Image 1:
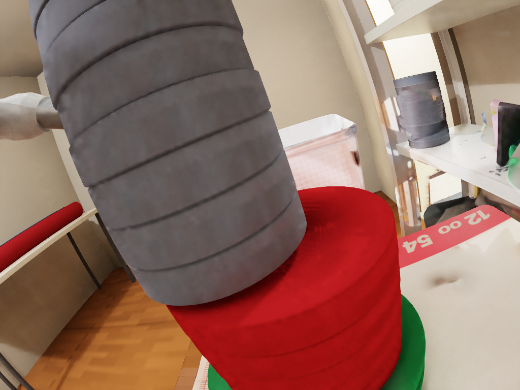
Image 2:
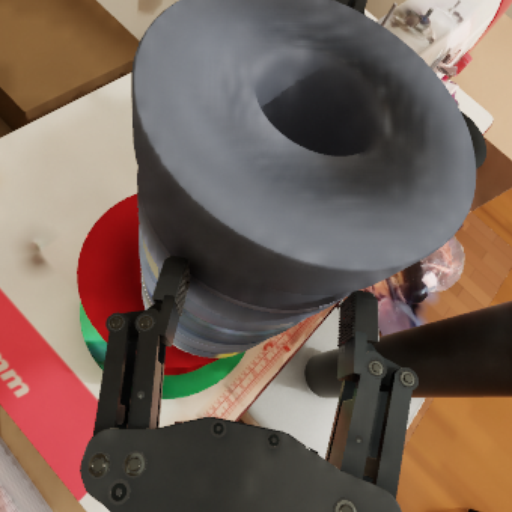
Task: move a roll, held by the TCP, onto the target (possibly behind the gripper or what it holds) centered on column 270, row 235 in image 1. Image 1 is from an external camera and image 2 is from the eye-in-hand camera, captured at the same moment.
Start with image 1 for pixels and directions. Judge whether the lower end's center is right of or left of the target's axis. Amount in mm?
Left, 34.8 mm
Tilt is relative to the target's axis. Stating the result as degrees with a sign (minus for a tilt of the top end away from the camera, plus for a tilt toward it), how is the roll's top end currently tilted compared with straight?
+1.7°
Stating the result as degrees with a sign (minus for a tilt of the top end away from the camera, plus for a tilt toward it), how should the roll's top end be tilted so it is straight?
-1.7°
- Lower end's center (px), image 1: (220,245)
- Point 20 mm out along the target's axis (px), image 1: (260,210)
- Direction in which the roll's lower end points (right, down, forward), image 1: [0.33, 0.89, 0.31]
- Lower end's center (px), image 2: (213,286)
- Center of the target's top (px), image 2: (179,268)
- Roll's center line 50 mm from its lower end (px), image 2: (226,264)
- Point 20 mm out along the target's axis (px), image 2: (181,260)
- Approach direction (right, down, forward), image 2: [-0.20, 0.34, 0.92]
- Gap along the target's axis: 6.9 mm
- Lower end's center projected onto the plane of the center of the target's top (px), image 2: (212,288)
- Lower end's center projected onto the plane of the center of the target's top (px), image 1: (224,253)
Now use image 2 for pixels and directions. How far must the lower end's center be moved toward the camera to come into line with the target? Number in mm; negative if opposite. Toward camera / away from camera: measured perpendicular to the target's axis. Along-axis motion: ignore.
-7.0
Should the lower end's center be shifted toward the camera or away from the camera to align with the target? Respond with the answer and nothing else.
Away
